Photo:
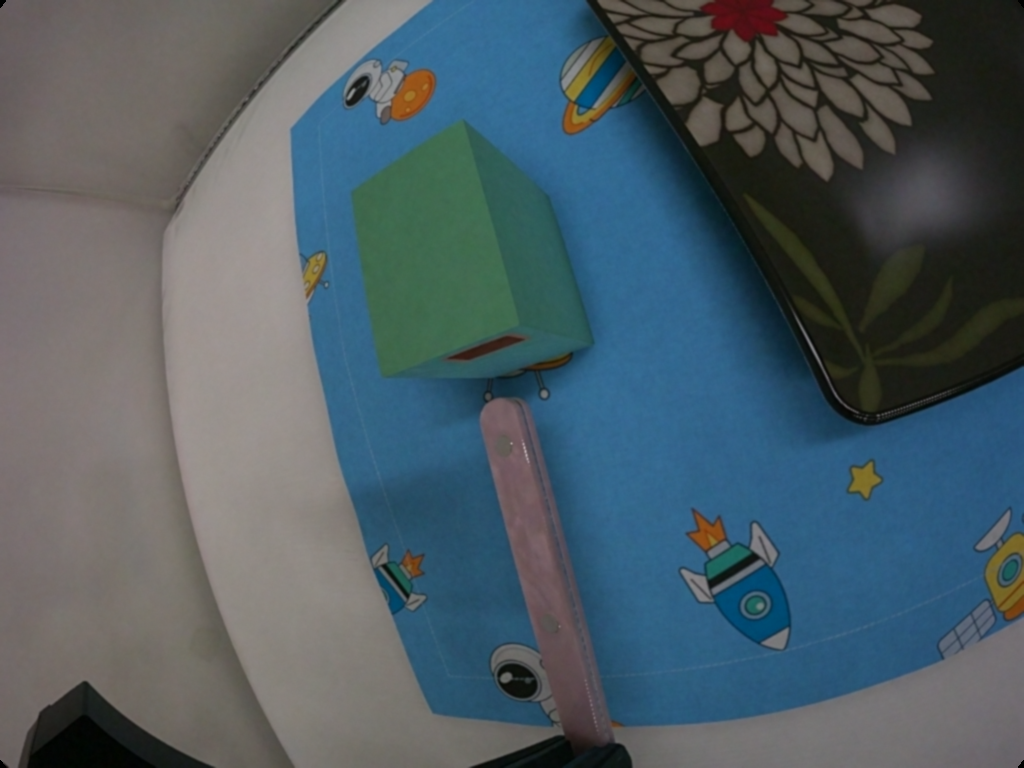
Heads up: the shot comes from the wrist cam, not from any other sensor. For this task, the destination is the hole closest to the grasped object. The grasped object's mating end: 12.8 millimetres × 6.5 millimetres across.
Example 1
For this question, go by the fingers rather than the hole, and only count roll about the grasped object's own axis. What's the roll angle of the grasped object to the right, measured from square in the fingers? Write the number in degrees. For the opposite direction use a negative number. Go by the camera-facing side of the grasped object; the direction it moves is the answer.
-6
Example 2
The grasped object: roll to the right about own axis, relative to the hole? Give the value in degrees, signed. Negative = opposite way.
-13
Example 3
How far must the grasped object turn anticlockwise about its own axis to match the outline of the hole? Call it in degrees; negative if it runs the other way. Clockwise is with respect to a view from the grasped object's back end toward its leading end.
-13
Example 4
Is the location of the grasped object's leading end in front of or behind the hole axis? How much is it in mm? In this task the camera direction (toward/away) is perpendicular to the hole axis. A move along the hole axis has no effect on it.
behind, 5.5 mm
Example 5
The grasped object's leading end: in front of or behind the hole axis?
behind
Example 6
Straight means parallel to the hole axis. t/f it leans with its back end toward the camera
true
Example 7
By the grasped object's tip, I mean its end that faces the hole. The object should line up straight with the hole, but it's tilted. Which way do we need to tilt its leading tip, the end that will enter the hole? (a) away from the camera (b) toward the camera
b
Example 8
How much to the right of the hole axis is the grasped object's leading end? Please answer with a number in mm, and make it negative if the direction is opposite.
0.4
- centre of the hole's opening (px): [486, 348]
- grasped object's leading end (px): [500, 399]
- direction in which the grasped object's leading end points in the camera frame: [-0.25, -0.94, 0.23]
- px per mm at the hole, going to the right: 4.1
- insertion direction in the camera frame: [-0.25, -0.96, 0.11]
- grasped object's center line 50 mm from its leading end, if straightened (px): [548, 585]
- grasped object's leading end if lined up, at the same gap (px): [498, 397]
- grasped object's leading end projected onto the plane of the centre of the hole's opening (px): [488, 352]
